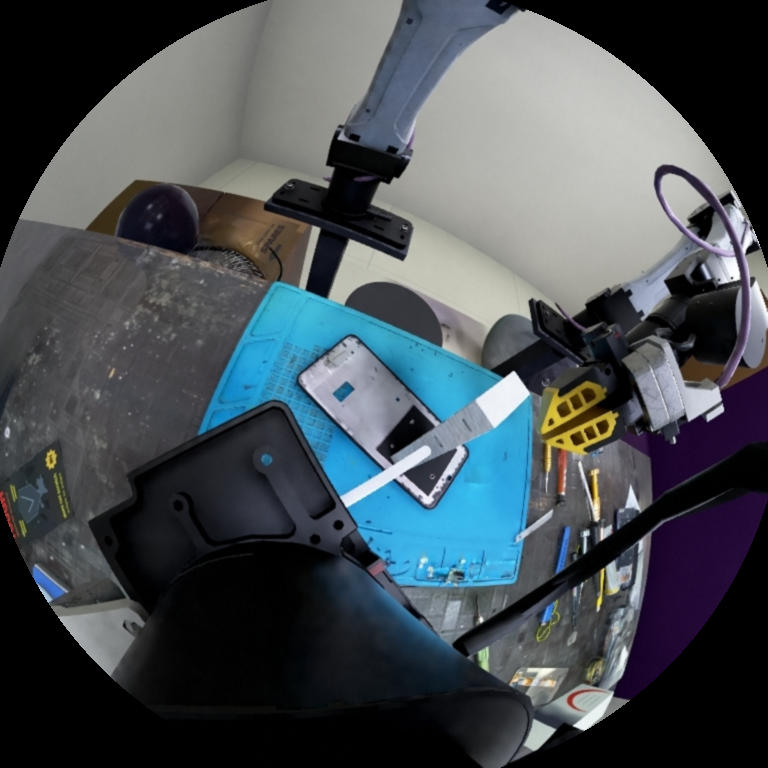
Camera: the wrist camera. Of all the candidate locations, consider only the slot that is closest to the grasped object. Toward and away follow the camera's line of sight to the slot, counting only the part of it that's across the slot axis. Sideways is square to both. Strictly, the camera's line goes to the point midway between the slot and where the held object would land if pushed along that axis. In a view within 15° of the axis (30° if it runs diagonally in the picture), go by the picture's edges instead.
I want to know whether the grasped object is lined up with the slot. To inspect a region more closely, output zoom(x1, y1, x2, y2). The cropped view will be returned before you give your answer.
zoom(370, 390, 470, 490)
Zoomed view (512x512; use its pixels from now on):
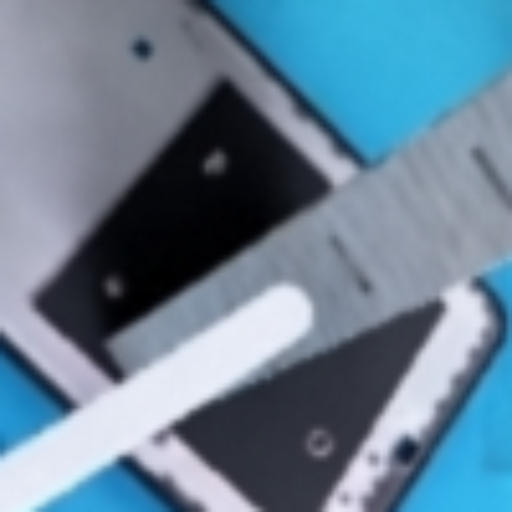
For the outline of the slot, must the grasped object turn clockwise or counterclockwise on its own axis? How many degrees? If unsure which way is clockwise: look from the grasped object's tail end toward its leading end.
Hard to tell from this view: somewhere between 18° clockwise and 20° counterclockwise. A closer look or another angle would help.
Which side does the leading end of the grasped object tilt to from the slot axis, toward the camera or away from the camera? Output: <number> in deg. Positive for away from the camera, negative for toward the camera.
-10
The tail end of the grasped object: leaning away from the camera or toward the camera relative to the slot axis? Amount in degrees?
Away, 10°
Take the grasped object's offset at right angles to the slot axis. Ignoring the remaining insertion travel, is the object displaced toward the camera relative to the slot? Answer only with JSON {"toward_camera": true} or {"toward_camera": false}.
{"toward_camera": false}
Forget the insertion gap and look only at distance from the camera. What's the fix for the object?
Move it toward the camera.
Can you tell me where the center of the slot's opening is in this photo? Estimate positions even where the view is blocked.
(350, 264)
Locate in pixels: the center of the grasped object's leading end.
(306, 298)
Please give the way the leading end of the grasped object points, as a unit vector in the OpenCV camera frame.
[0.83, -0.44, 0.34]
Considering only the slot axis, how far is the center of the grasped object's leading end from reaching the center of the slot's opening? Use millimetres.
6 mm
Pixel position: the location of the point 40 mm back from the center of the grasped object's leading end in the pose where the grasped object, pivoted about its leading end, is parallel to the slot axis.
(36, 485)
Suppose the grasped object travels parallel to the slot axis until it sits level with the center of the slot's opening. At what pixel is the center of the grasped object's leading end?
(339, 274)
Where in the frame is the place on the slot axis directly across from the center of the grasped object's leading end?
(317, 288)
